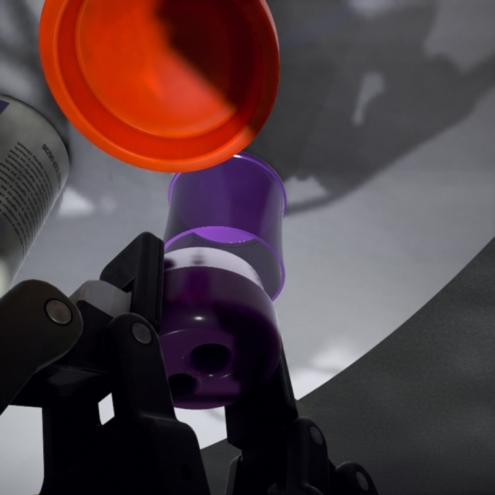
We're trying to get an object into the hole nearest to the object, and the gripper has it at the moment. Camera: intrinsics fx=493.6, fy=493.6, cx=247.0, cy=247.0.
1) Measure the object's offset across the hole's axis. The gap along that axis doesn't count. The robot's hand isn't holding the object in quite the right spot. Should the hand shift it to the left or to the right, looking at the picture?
It should shift it to the right.
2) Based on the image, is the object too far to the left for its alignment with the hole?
Yes
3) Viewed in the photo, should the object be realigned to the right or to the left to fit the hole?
Right
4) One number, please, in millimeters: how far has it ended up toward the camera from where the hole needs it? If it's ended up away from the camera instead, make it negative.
+2.5 mm
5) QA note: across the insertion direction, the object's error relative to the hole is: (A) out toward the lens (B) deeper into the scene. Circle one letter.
A
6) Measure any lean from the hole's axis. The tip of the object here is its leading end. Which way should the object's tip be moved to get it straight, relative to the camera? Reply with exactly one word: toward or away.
toward
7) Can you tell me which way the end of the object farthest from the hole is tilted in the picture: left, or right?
Right
